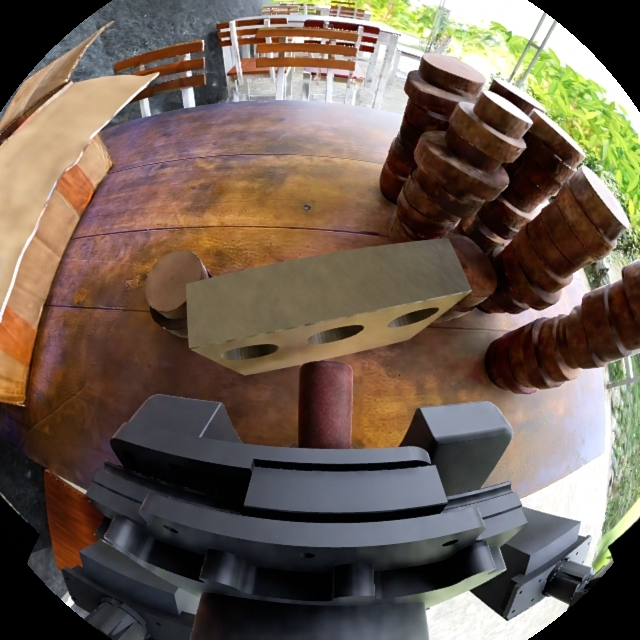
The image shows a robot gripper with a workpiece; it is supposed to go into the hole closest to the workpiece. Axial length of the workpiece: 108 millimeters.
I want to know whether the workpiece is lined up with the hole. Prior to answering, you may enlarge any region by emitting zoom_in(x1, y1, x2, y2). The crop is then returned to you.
zoom_in(260, 320, 440, 500)
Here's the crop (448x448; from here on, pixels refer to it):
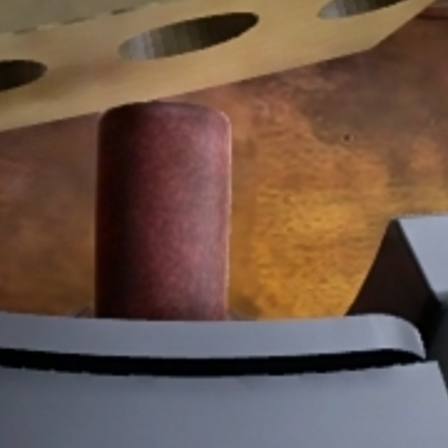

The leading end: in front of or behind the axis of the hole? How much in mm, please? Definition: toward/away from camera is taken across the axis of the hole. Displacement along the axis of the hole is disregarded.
Can't tell exactly from this view: somewhere between 1.0 mm in front and 10.0 mm behind. I'd look again from closer, or from another side.

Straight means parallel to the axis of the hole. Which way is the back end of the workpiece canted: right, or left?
It's canted left.

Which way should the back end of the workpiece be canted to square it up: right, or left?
It should be canted right.

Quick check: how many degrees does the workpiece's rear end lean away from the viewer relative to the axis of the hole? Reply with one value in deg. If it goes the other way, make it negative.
-1

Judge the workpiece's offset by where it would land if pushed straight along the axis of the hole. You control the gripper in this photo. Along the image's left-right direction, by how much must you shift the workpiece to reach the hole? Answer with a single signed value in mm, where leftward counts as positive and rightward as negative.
-9.5 mm

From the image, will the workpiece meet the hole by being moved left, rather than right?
No

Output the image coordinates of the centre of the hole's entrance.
(187, 38)

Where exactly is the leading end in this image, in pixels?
(164, 108)

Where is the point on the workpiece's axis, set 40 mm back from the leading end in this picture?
(160, 273)

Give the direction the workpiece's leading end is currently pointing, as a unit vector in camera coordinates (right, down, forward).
[0.02, -0.95, 0.31]

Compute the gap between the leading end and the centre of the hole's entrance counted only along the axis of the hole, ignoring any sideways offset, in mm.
13.9 mm

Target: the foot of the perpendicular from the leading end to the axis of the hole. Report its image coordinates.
(201, 94)

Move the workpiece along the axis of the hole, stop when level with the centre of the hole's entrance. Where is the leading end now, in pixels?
(151, 54)

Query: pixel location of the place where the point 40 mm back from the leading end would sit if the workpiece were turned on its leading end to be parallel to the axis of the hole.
(201, 268)

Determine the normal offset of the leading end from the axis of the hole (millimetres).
12.0 mm
